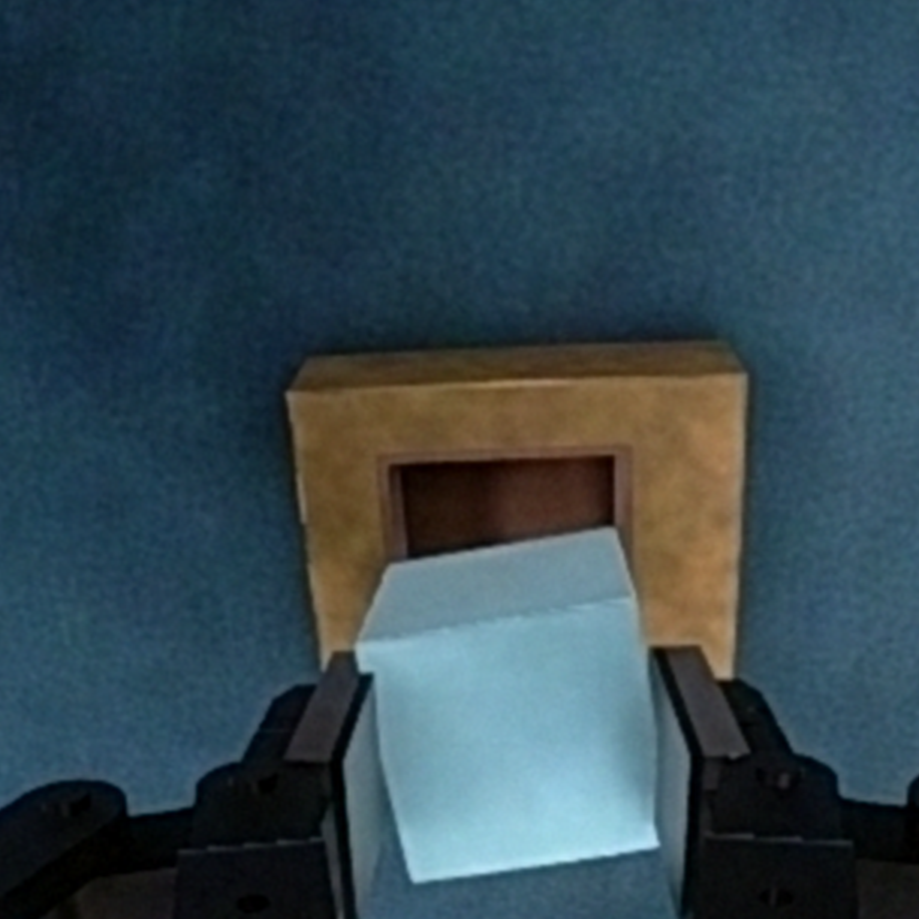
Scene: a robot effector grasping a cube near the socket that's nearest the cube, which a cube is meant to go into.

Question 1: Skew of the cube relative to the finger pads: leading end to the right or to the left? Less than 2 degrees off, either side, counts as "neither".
neither
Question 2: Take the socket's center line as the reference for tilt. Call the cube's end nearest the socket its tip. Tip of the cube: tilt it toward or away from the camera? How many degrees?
Toward, 11°
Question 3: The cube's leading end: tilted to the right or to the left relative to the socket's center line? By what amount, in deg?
right, 1 degree
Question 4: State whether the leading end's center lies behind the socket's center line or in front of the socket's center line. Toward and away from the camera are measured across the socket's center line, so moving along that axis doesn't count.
behind
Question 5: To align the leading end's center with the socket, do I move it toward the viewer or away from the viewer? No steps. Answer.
toward
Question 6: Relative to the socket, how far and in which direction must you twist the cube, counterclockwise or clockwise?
Twist it 8° clockwise.
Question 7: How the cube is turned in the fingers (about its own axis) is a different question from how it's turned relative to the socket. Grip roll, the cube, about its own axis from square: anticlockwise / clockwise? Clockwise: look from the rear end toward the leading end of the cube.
anticlockwise
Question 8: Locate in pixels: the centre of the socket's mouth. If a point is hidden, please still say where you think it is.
(509, 564)
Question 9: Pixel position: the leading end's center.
(520, 651)
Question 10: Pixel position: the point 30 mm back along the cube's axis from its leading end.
(518, 729)
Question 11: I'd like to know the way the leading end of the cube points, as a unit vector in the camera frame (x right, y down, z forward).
[0.03, -0.26, 0.97]
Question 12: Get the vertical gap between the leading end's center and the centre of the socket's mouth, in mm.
14.6 mm
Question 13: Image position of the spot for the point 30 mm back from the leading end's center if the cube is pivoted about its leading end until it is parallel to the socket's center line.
(520, 765)
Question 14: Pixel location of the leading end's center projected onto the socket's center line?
(508, 606)
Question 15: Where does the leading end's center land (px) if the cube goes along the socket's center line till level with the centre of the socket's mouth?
(519, 607)
